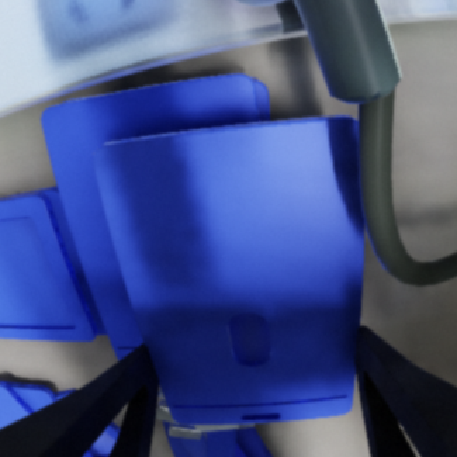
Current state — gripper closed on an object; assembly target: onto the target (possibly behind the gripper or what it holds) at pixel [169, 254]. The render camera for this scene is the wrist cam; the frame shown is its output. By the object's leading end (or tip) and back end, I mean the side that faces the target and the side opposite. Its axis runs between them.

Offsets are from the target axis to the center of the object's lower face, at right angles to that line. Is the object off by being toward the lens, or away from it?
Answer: Away from the lens, 3.5 mm.
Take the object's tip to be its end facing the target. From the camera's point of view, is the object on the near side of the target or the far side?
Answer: The far side.
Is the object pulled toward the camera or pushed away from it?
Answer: pushed
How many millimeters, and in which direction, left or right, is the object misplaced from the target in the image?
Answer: 27.3 mm, right
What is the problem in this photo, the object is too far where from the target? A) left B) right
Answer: B
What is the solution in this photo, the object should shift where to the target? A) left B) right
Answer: A
